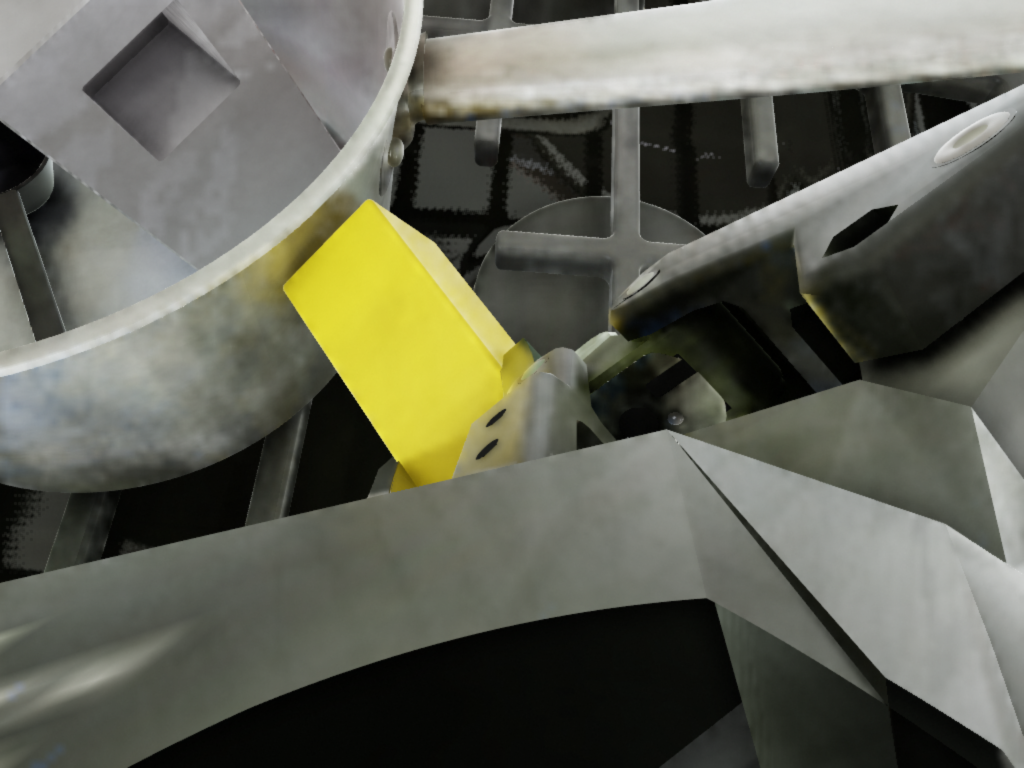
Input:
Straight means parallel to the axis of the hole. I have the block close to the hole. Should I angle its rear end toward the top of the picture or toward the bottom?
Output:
Top
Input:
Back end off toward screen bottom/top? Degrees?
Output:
Toward screen bottom, 10.1°
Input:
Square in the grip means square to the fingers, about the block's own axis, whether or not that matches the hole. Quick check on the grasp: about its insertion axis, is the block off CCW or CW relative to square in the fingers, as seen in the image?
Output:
CCW
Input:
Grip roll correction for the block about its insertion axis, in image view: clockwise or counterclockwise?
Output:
clockwise
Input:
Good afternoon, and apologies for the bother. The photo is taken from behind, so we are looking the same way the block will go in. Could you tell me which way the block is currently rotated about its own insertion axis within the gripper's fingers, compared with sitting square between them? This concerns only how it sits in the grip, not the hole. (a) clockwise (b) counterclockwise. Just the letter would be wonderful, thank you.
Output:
b
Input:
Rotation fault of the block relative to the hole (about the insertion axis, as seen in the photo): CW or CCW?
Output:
CCW
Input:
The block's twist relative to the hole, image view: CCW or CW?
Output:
CCW
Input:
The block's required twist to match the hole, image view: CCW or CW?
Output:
CW
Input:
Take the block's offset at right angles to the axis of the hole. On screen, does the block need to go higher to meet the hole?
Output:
Yes
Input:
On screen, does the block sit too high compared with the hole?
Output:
No
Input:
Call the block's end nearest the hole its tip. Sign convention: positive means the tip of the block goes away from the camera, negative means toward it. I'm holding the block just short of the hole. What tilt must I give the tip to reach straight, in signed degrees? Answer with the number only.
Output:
-5.9
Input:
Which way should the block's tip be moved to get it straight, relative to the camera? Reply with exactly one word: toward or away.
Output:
toward
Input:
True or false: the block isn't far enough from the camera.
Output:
False
